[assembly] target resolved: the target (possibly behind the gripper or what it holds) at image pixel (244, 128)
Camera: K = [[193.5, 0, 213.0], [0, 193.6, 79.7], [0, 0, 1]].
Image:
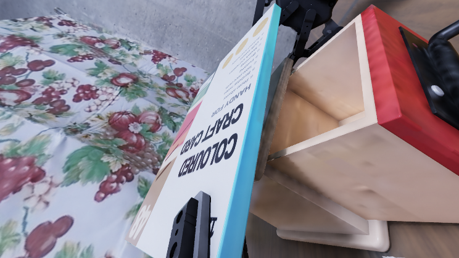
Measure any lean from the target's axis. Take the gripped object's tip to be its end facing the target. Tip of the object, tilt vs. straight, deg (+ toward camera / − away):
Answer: -15°
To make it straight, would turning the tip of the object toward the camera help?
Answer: Yes
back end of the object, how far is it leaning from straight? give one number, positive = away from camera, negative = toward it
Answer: -15°
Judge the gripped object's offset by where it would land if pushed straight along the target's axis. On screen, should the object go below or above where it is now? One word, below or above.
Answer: above
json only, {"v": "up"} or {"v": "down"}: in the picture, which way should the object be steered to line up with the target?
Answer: {"v": "up"}
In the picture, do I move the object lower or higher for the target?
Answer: Move it higher in the picture.
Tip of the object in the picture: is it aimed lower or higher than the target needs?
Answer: lower
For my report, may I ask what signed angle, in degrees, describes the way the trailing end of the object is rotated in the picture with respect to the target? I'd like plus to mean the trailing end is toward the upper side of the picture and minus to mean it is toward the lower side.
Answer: +3°
